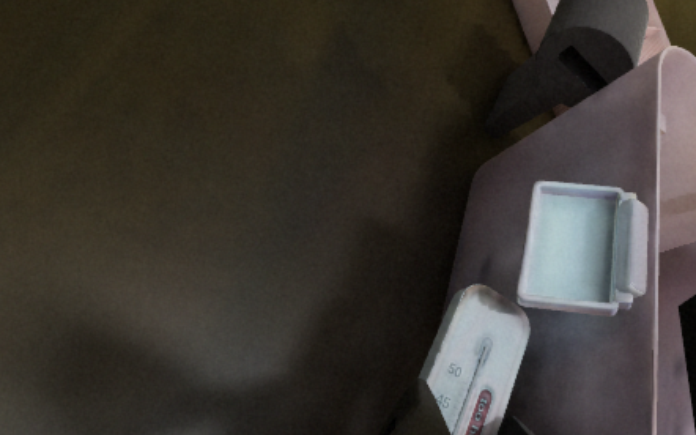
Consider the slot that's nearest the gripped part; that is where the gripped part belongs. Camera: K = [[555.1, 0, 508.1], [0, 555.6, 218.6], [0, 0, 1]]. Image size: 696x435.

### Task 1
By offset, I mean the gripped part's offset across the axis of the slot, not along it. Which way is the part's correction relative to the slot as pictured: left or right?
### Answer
Right
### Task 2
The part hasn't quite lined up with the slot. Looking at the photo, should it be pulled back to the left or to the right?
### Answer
It should be pulled back to the right.
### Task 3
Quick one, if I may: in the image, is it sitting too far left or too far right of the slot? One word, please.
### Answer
left
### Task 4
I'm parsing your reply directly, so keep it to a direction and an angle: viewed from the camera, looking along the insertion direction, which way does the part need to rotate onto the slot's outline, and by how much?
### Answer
clockwise 4.9°
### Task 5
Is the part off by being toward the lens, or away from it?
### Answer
Toward the lens, 5.0 mm.
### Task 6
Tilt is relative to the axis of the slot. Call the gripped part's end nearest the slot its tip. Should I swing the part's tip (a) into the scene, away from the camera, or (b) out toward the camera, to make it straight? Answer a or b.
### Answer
a
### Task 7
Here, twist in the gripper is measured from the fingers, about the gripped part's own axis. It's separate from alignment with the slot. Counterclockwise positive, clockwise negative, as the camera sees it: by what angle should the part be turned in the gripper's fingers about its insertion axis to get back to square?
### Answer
5.8°
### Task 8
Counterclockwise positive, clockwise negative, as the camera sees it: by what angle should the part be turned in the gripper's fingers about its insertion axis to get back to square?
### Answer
5.8°
